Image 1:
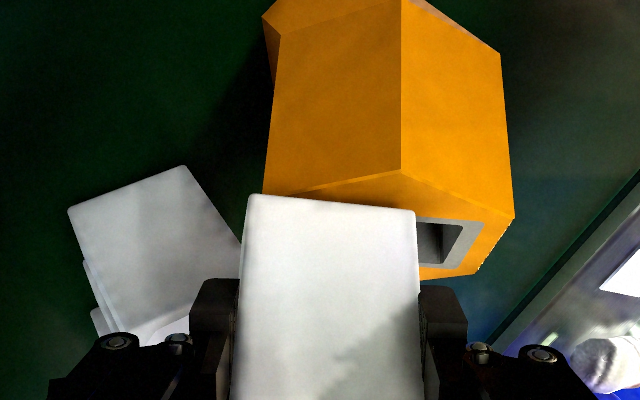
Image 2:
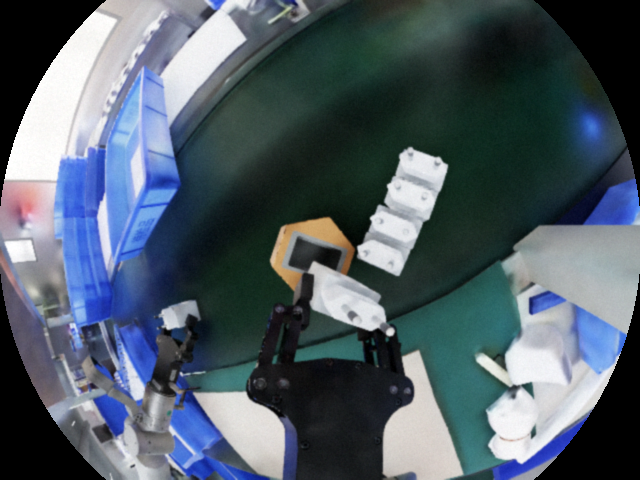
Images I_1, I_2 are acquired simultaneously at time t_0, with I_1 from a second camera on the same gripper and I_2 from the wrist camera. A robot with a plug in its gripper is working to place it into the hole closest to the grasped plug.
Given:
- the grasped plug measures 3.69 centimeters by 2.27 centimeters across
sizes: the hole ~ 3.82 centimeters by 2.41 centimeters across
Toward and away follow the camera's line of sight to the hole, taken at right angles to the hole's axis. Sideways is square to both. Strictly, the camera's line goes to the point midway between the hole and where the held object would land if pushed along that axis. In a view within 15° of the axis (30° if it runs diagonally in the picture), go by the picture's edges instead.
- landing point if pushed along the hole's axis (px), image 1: (326, 207)
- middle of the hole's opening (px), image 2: (315, 258)
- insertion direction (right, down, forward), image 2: [-0.26, -0.01, 0.97]

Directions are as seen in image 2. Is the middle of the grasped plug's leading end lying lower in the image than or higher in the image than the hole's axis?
lower

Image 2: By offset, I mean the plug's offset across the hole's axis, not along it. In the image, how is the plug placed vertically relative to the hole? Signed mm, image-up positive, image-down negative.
-13 mm
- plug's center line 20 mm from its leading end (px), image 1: (323, 306)
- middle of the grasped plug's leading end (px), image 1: (325, 224)
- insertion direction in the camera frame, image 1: [0.06, -0.88, 0.48]
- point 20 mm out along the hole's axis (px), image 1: (377, 315)

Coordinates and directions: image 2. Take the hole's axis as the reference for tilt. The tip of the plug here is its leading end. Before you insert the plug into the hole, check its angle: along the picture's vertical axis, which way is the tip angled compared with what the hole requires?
Up

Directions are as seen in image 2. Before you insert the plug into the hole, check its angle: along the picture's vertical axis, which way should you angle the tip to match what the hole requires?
Down
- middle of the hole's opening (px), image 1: (378, 240)

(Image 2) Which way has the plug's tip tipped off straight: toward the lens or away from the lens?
Away from the lens, by 2°.
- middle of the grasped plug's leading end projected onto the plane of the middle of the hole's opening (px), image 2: (326, 282)
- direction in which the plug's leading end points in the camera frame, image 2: [-0.21, -0.04, 0.98]

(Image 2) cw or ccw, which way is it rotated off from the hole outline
cw

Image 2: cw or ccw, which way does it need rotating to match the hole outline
ccw
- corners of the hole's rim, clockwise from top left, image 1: (306, 212), (464, 225), (442, 264), (302, 253)

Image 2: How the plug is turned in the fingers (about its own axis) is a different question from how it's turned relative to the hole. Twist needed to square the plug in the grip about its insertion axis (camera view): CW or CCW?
CCW

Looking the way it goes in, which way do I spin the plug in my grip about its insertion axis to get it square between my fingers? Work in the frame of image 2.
Counterclockwise

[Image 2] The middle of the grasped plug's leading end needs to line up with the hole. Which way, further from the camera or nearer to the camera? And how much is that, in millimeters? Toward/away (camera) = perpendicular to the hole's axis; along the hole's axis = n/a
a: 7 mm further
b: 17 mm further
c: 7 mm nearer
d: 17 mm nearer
d

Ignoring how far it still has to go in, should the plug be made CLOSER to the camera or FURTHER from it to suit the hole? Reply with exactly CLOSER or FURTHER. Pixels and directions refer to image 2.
CLOSER
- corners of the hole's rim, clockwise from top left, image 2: (297, 235), (342, 251), (332, 279), (287, 265)
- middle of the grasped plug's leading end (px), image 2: (327, 283)
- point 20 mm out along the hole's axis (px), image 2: (322, 260)
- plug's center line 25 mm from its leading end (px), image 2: (336, 291)

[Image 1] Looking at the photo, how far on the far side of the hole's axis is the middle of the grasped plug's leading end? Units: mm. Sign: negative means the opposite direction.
-17

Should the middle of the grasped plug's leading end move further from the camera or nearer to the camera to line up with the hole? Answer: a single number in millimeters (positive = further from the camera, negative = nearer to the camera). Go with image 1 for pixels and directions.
+17
